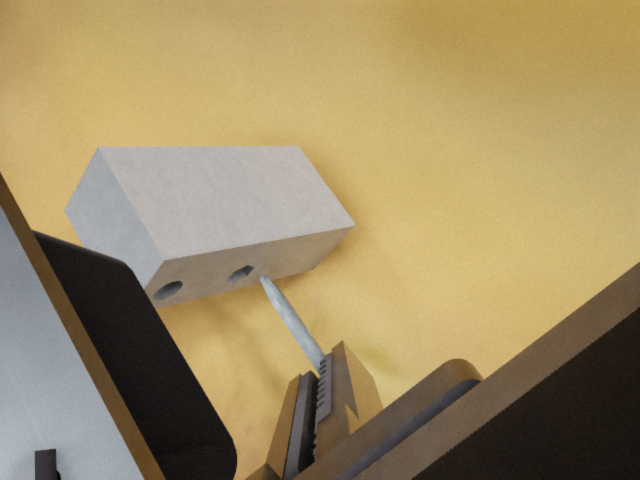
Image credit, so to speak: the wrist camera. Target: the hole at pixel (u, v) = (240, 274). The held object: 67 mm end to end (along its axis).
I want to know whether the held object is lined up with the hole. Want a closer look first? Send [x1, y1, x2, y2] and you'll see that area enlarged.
[200, 240, 330, 370]
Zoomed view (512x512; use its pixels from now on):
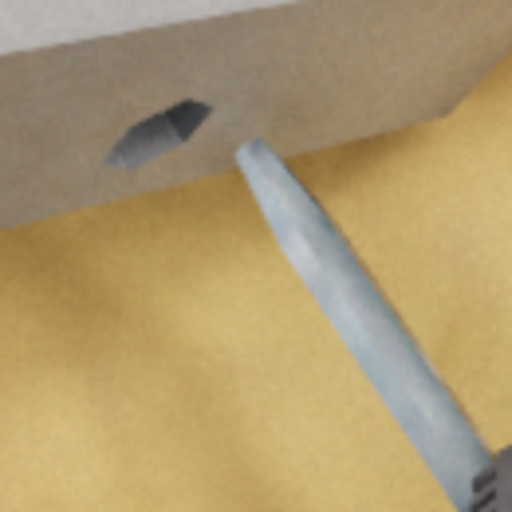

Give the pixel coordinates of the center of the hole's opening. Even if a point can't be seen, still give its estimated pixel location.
[158, 135]

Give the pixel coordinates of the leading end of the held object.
[250, 148]

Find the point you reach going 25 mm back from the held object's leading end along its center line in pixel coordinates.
[446, 436]

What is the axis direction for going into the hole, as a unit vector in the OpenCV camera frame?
[-0.54, -0.78, 0.31]

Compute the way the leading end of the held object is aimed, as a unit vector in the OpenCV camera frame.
[-0.55, -0.74, 0.39]

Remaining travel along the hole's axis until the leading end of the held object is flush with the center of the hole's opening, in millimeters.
2 mm

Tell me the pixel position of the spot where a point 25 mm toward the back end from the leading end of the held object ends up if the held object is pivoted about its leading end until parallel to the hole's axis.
[443, 447]

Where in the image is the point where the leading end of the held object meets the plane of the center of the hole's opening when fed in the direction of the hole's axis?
[238, 130]

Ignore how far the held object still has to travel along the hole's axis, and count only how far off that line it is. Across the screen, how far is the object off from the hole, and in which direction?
5 mm to the right

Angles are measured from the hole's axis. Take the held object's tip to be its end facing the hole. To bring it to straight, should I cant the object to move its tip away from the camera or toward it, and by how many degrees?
Tip toward the camera, 4.8°

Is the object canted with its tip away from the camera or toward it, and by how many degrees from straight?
Tip away from the camera, 4.8°

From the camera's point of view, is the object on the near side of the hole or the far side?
The far side.

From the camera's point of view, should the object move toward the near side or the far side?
Toward the near side.
